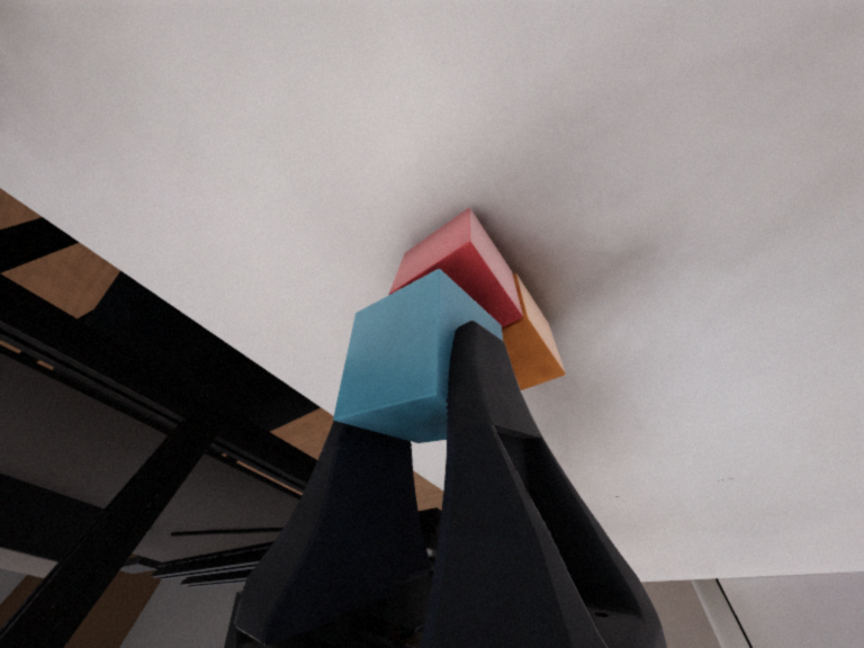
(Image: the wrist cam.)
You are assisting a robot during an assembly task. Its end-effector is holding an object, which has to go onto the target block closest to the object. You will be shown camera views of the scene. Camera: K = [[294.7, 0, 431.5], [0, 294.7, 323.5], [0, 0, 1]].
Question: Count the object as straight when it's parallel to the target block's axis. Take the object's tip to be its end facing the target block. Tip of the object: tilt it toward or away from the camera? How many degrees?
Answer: Away, 19°

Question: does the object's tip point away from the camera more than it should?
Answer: no

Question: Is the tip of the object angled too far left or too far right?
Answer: Too far left

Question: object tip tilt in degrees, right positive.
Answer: -4

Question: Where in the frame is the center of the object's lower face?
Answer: [429, 318]

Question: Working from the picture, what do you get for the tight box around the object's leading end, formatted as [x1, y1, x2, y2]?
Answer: [354, 267, 502, 351]

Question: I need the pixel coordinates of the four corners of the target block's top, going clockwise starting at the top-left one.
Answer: [386, 295], [470, 240], [524, 317], [444, 355]

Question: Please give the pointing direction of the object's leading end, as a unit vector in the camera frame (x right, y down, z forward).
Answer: [0.04, -0.85, 0.53]

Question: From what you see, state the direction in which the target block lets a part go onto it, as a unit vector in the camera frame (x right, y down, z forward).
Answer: [0.09, -0.62, 0.78]

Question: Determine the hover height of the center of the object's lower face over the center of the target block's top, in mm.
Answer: 10.1

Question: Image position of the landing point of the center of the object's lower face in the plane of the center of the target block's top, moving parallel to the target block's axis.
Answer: [432, 303]

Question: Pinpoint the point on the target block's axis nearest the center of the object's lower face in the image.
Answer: [454, 321]

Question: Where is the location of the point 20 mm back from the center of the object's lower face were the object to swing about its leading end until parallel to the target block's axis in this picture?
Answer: [424, 355]
